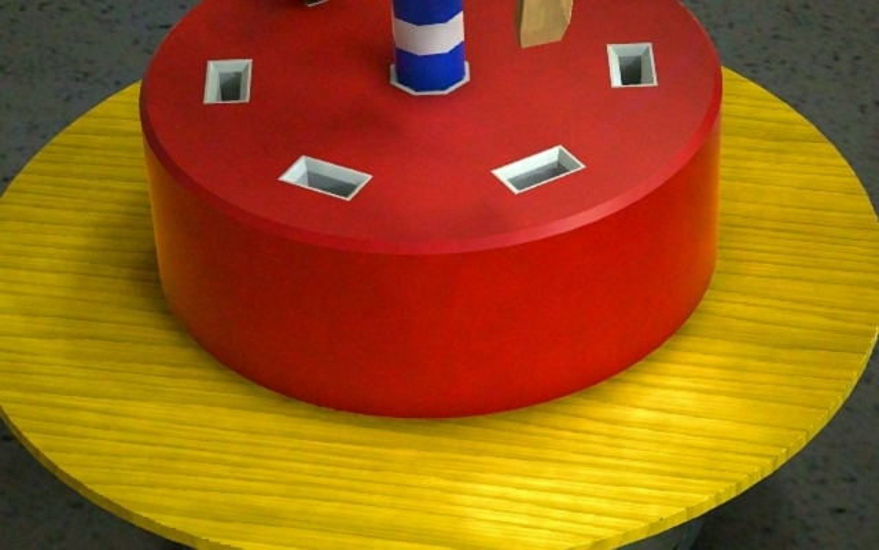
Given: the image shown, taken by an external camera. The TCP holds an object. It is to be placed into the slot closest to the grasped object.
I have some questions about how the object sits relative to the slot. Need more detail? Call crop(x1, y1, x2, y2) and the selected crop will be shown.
crop(370, 0, 680, 310)
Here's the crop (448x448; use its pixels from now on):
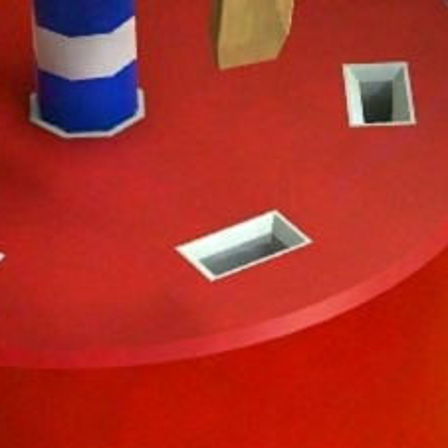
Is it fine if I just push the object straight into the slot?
No. Tilt the object's back end 6° left and 3° away from the camera, pivoting on its bottom. Turn it 7° counterclockwise, as seen from its back end. Shift the object 0.6 mm left. Then slide it straight in.
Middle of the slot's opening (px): [243, 245]
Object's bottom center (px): [245, 62]
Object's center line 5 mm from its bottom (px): [249, 26]
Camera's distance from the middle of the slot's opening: 45.4 cm
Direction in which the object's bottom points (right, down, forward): [-0.07, 0.76, 0.64]
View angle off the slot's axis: 55°
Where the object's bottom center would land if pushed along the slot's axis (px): [248, 243]
